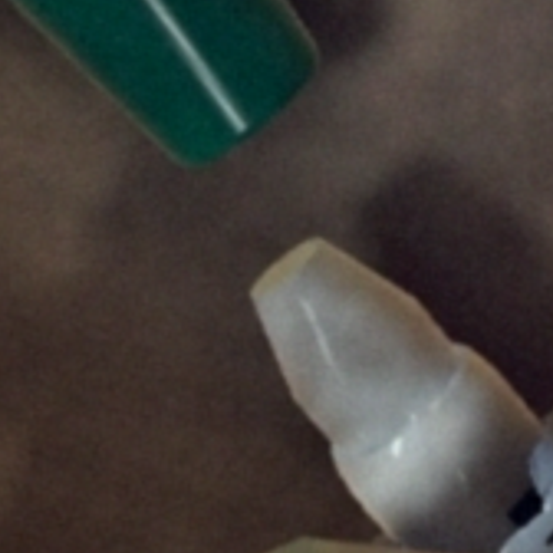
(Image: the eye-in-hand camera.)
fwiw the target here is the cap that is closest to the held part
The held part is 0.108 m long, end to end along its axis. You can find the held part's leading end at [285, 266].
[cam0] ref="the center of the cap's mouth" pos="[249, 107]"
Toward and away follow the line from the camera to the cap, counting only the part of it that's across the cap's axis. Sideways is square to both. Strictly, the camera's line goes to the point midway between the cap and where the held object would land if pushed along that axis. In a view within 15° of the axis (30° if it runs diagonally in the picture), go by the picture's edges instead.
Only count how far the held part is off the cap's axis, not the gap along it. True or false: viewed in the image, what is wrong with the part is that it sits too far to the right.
False
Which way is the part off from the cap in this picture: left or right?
left
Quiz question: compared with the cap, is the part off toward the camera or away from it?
Toward it
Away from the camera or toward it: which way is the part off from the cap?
toward
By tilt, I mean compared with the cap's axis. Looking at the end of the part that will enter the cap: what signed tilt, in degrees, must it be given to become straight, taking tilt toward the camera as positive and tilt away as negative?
6°
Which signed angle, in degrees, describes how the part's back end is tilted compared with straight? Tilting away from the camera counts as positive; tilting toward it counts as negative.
-6°
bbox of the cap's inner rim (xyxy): [184, 53, 314, 162]
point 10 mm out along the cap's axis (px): [320, 191]
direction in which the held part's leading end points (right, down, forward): [-0.57, -0.72, -0.40]
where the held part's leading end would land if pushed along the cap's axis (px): [199, 169]
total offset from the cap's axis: 8.7 mm
